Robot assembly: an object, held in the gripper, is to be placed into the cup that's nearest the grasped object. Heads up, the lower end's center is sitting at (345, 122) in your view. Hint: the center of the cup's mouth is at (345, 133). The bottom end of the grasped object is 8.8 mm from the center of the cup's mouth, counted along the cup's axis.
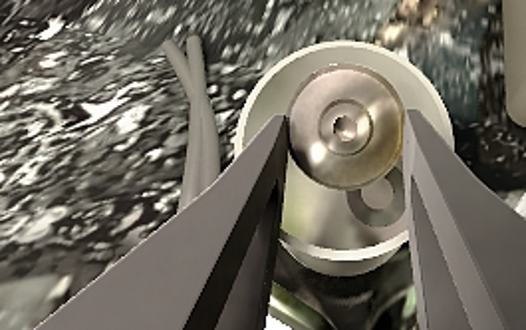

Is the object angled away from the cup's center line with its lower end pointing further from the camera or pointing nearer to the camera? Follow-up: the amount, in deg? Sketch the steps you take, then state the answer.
Lower end at (345, 122)
10 mm back along its center line: (345, 131)
If it were straight, that would be at (346, 106)
The difference has a component of 22.0 px nearer to the camera
At about 4.01 px/mm, that's 22.0 / 4.01 = 5.5 mm
Its top leans asin(5.5 / 10) = 33° that way, so its lower end points further from the camera
Final answer: Further, 33°
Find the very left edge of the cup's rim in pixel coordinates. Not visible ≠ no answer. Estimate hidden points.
(243, 129)
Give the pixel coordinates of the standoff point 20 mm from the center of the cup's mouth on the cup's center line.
(346, 102)
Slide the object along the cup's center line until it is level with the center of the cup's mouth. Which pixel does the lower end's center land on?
(345, 135)
